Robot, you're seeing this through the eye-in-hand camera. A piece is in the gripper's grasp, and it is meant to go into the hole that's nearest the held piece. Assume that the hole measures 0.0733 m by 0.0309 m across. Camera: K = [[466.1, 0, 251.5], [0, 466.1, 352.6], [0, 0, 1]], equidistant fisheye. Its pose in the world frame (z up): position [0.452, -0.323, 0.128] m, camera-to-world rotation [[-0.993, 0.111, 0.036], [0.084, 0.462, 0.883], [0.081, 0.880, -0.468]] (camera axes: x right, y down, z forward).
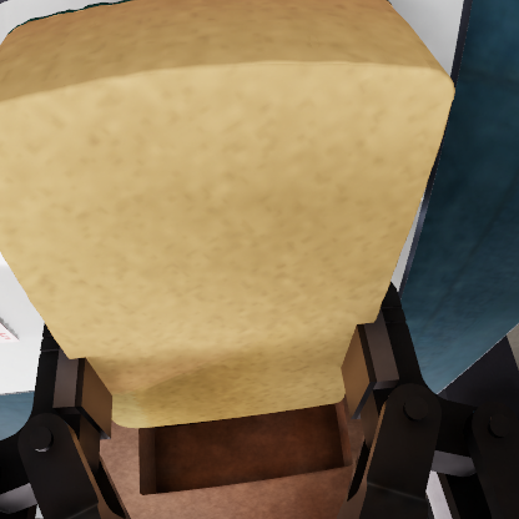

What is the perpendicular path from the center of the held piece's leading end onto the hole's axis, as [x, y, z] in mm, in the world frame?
[-1.3, 0.0, 16.2]

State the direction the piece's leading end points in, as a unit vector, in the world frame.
[0.08, 1.00, -0.01]

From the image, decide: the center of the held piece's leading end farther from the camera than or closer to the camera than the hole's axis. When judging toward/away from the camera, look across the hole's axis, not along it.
Farther

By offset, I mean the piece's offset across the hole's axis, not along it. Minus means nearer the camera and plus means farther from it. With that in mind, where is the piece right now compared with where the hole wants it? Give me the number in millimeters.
+16 mm

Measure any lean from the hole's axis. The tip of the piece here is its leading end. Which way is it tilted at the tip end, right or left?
left

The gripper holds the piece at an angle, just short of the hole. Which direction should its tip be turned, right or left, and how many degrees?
Right, 4.5 degrees

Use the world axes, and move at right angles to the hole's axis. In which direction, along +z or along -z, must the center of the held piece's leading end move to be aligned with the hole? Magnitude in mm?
+z, 16 mm
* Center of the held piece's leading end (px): [228, 376]
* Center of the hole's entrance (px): [241, 438]
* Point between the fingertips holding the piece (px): [219, 287]
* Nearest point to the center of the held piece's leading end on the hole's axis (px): [236, 423]
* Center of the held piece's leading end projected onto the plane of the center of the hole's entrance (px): [234, 394]
